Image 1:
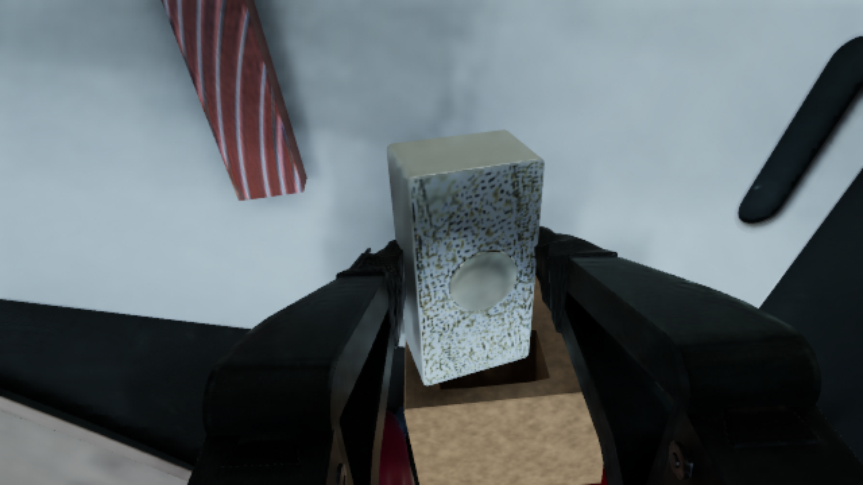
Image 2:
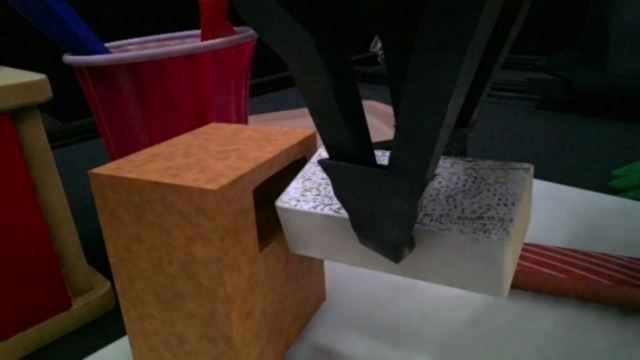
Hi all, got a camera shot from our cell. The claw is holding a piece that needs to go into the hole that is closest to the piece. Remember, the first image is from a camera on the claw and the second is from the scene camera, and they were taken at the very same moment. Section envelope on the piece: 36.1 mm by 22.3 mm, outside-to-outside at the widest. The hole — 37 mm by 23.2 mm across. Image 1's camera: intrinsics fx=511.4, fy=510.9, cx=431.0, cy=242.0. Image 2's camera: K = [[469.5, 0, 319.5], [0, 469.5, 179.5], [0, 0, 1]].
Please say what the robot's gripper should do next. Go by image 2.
Tilt the piece's back end 3.6° away from the camera, pivoting on its leading end. Turn it 16.2° clockwise, as seen from its back end. Move the piece 0.22 cm down in the image and 0.69 cm towards the camera. Then push it straight in.
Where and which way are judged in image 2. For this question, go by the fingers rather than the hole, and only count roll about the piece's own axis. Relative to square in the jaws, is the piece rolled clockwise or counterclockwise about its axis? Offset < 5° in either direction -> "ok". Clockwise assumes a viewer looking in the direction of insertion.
Counterclockwise
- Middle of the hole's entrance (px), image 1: (488, 358)
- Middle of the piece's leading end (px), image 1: (465, 349)
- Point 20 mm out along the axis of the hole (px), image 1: (485, 314)
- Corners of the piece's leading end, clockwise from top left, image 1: (405, 341), (501, 315), (528, 357), (424, 387)
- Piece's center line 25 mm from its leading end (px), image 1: (464, 291)
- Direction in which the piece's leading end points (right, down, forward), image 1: [0.05, 0.82, 0.56]
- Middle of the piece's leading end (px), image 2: (305, 196)
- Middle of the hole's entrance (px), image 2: (284, 199)
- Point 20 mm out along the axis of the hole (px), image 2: (336, 207)
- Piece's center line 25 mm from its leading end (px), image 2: (370, 206)
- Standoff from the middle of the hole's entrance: 0.46 cm
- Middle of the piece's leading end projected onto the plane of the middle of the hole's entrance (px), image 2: (294, 195)
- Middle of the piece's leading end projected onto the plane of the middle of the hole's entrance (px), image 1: (466, 358)
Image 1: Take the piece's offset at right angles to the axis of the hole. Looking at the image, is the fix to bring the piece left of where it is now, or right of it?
The fix is to bring it right.
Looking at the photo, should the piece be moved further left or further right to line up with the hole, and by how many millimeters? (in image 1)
Further right, 7.2 mm
